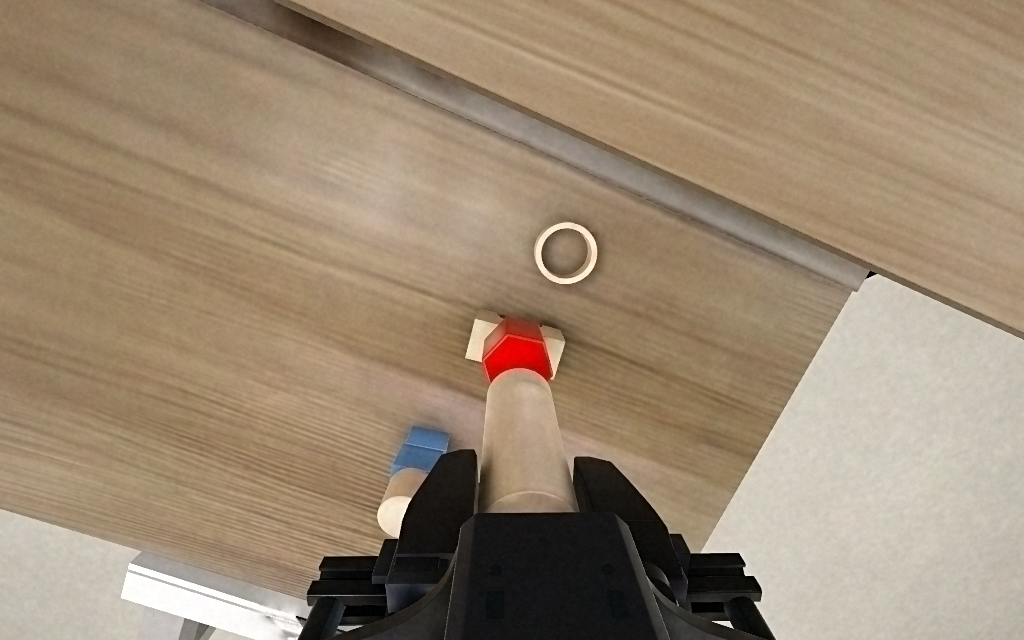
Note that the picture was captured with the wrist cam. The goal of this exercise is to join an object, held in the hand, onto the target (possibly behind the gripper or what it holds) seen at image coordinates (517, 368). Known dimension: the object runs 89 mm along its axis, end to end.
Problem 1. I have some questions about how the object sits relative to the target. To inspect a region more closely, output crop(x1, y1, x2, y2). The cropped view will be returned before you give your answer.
crop(350, 270, 700, 620)
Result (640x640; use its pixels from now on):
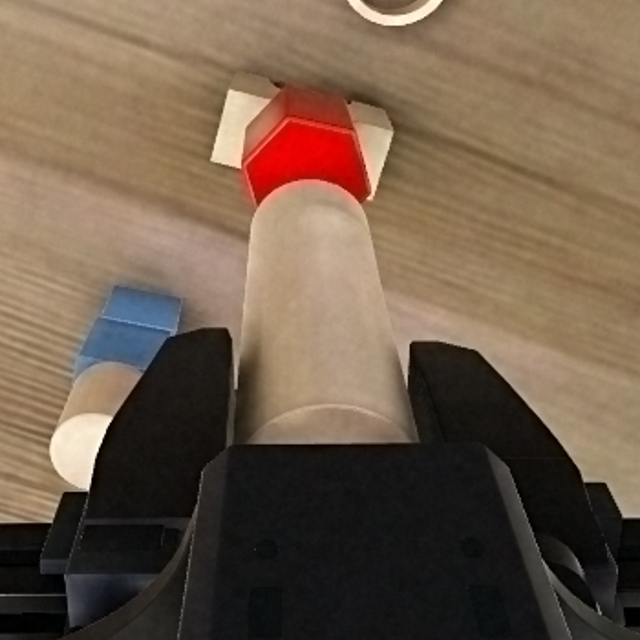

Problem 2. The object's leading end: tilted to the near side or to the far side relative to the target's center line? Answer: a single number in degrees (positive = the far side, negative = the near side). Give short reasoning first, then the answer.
Leading end at (309, 232)
50 mm back along its center line: (320, 344)
If it were straight, that would be at (317, 342)
The difference has a component of 1.8 px to the far side
At about 4.6 px/mm, that's 1.8 / 4.6 = 0.4 mm
Its rear end leans asin(0.4 / 50) = 0° that way
Answer: 0

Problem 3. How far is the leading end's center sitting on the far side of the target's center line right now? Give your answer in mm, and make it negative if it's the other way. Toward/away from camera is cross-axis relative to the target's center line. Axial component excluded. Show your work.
Leading end at (309, 232), target at (306, 179)
Gap along the axis ≈ 47.5 mm
Pushed straight on, it lands at (304, 166)
Its miss has a component of 13.2 px to the near side
Scale that way ≈ 3.03 px/mm
Offset = 13.2 / 3.03 = 4.4 mm
Answer: -4.4

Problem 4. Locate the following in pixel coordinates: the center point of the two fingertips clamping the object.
(320, 376)

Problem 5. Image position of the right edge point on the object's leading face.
(368, 227)

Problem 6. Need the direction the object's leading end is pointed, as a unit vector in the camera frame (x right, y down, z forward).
[-0.02, -0.26, 0.96]

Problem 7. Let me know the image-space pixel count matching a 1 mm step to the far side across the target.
3.0
